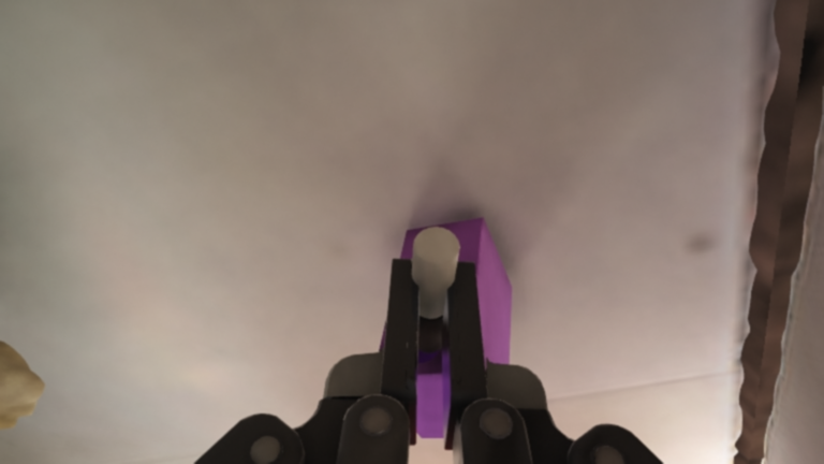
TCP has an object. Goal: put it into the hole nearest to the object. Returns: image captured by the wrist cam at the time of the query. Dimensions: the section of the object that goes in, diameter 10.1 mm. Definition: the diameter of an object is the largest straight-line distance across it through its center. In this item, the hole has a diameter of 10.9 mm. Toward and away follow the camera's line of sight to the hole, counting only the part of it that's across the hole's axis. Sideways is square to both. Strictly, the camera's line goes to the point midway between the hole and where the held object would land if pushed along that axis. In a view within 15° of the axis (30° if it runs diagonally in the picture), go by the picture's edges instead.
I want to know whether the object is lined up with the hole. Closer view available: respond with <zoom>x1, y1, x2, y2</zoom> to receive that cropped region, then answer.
<zoom>320, 240, 520, 440</zoom>
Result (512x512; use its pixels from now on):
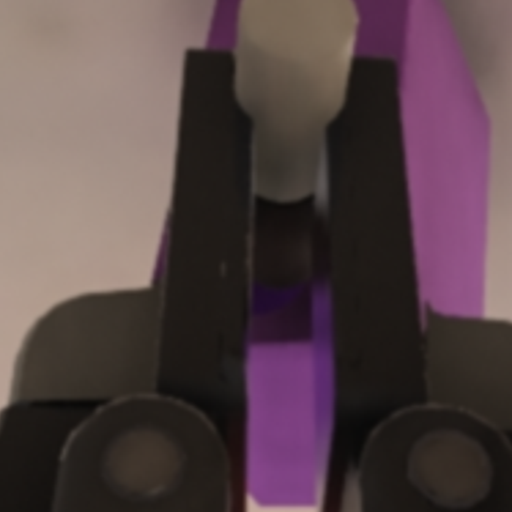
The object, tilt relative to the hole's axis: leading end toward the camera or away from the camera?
away
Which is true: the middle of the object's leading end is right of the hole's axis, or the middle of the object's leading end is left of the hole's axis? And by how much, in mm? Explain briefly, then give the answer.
Leading end at (279, 250), hole at (263, 272)
Gap along the axis ≈ 3.3 mm
Pushed straight in, it lands at (290, 266)
Its miss has a component of 25.3 px right
Scale that way ≈ 9.02 px/mm
Offset = 25.3 / 9.02 = 2.8 mm
Answer: right, 2.8 mm
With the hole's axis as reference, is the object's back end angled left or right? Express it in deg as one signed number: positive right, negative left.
14
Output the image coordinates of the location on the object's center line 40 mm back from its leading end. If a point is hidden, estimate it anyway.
(284, 43)
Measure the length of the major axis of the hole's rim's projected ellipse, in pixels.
98 px
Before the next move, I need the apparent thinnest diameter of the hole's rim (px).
75 px
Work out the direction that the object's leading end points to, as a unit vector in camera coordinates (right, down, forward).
[0.02, 0.60, 0.80]
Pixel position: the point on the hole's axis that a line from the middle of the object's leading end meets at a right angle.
(253, 256)
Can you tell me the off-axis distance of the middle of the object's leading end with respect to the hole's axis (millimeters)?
3.1 mm
